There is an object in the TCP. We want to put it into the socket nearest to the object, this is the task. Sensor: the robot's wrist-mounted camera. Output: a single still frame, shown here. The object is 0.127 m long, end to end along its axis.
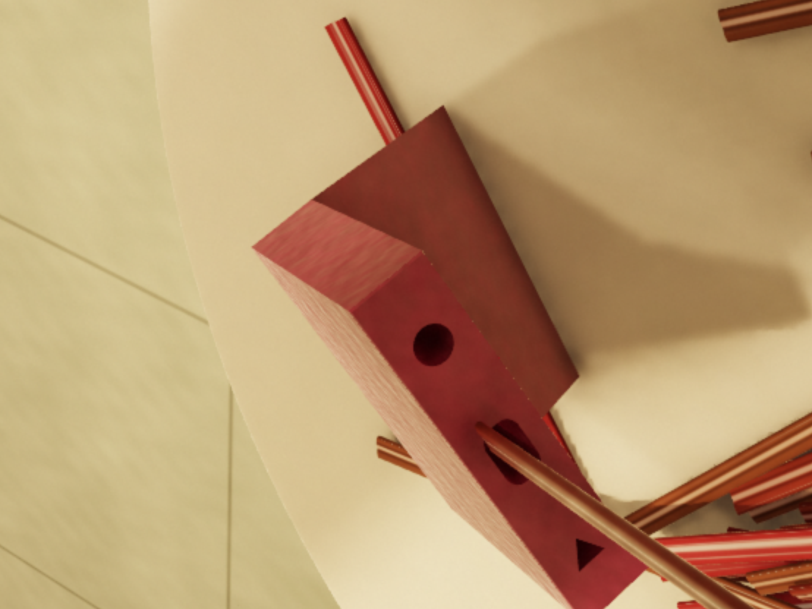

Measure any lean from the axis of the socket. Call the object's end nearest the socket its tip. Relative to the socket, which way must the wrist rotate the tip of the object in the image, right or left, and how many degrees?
Left, 5 degrees
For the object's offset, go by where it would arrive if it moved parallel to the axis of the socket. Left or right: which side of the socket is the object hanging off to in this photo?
left
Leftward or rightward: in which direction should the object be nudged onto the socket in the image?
Rightward
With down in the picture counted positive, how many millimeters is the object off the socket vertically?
-3.0 mm
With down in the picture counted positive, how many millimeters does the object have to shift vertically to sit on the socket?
3.0 mm
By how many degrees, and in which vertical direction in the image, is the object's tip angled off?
4° down
